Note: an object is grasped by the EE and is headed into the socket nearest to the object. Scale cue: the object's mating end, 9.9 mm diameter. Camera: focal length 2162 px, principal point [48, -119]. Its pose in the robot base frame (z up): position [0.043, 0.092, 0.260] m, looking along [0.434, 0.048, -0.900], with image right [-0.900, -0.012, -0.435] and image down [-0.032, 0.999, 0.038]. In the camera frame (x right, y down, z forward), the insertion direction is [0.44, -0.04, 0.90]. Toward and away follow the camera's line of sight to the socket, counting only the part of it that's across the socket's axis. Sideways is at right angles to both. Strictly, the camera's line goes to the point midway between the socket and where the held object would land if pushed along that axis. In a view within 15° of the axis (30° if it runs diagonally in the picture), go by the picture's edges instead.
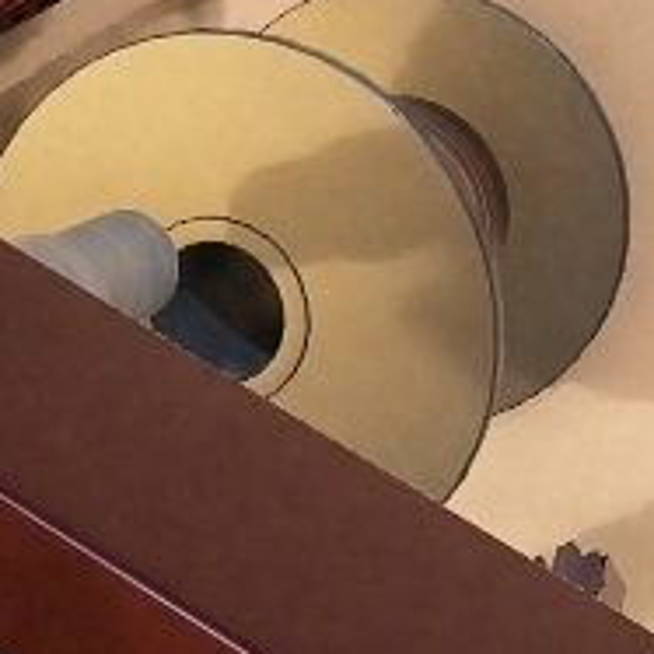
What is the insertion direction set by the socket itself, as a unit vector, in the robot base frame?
[0.00, 0.00, -1.00]
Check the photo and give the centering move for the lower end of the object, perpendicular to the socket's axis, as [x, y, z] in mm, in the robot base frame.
[-2.0, 8.0, 0.0]
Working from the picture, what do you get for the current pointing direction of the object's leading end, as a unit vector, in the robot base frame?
[-0.01, 0.01, -1.00]
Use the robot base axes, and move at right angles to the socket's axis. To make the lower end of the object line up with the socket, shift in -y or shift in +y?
+y
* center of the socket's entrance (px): [216, 313]
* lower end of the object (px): [132, 261]
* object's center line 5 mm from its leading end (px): [109, 272]
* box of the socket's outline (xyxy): [151, 244, 282, 382]
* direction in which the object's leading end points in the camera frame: [0.44, -0.03, 0.90]
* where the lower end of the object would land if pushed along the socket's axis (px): [198, 229]
